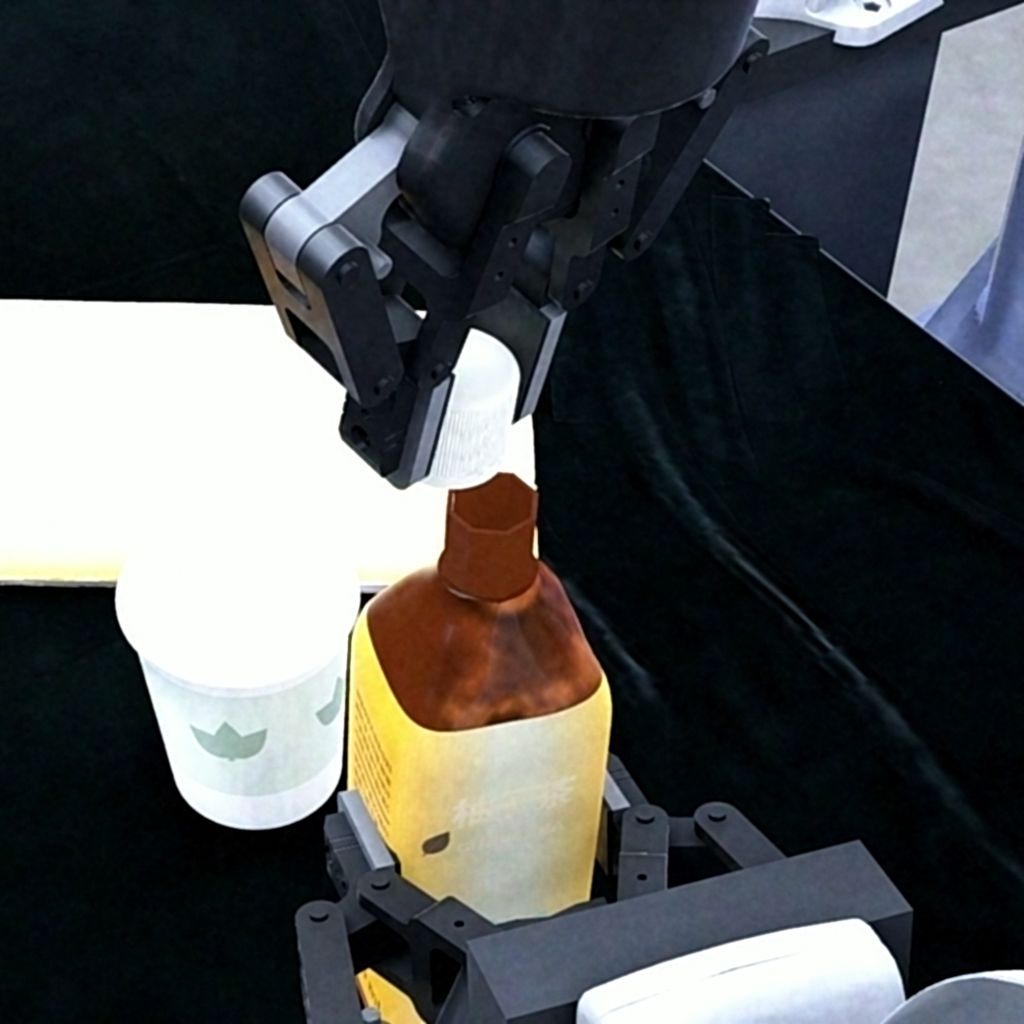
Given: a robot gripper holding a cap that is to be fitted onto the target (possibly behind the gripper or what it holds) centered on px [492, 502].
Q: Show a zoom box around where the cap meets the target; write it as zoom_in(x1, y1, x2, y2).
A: zoom_in(290, 330, 580, 620)
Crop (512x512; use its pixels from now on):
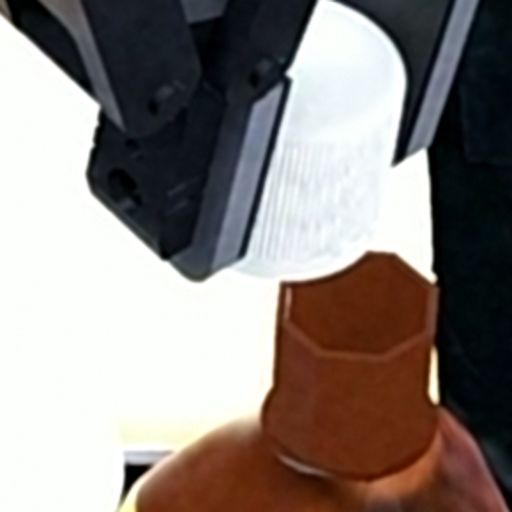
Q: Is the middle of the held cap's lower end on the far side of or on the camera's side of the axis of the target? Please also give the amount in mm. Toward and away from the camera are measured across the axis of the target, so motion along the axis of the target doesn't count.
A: Camera's side, 3.0 mm
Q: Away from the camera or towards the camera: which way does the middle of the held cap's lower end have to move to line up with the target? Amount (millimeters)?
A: Away, 3.0 mm
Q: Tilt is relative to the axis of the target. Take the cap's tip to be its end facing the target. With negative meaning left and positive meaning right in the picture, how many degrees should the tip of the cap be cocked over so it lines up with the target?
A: 5°
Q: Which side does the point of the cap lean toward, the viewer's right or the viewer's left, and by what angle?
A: The viewer's left, 5°
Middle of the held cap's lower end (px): [272, 204]
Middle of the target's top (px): [356, 303]
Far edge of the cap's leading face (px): [277, 130]
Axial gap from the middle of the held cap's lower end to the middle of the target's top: 20.3 mm
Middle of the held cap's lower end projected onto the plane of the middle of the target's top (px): [266, 313]
